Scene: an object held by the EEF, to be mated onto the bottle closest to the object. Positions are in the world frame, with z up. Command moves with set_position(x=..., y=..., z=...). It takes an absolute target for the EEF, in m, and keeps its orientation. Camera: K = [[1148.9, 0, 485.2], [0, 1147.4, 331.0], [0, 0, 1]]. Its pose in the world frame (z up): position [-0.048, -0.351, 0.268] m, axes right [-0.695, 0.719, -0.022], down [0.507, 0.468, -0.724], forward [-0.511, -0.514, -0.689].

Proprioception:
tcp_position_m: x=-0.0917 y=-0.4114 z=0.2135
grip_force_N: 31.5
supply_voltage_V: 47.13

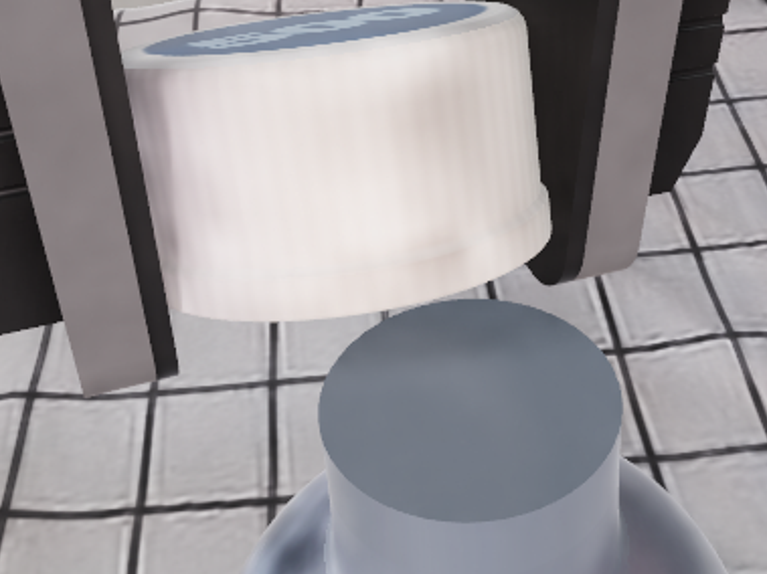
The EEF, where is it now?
x=-0.0917 y=-0.4114 z=0.2135

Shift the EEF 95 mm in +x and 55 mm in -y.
set_position(x=0.0033, y=-0.4664, z=0.2135)
